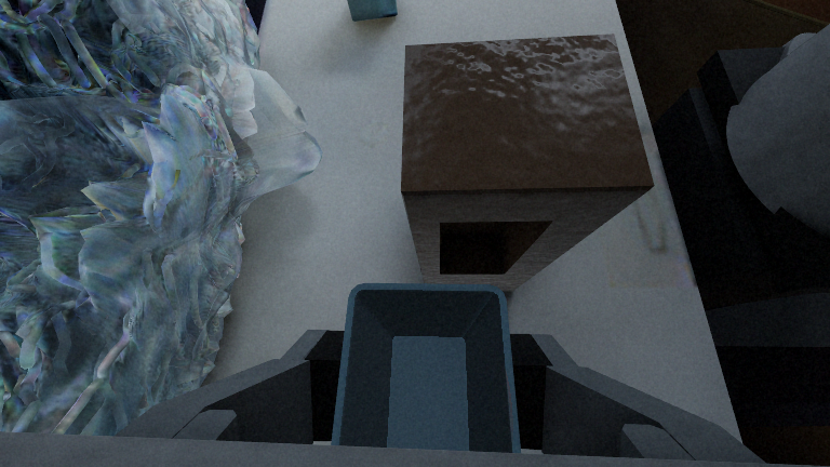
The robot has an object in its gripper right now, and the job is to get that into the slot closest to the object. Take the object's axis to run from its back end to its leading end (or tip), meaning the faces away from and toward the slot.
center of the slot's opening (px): [480, 255]
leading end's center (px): [428, 316]
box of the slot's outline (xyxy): [439, 220, 553, 274]
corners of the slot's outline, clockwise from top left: [439, 222], [553, 220], [505, 274], [439, 274]
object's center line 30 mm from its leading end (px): [426, 438]
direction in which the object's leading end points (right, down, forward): [0.03, -0.90, 0.43]
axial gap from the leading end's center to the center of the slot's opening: 2.47 cm
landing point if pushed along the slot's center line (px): [428, 236]
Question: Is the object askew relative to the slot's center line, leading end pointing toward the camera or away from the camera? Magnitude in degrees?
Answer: away, 6 degrees
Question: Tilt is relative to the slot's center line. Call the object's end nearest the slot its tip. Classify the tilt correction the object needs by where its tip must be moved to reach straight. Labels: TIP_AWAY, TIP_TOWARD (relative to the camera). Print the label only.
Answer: TIP_TOWARD
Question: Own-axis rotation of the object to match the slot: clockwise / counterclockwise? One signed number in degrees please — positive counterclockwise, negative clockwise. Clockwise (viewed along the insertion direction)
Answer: 1
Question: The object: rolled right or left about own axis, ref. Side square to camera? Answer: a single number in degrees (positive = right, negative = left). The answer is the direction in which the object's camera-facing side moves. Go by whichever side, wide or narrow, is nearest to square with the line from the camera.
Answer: -1
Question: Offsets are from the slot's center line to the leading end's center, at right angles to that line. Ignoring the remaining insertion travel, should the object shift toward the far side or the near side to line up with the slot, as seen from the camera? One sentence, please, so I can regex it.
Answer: It should shift toward the far side.
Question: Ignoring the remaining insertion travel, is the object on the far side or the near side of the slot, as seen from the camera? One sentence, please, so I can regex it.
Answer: It is on the near side.
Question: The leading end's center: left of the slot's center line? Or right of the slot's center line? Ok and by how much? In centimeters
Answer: left, 1.79 cm
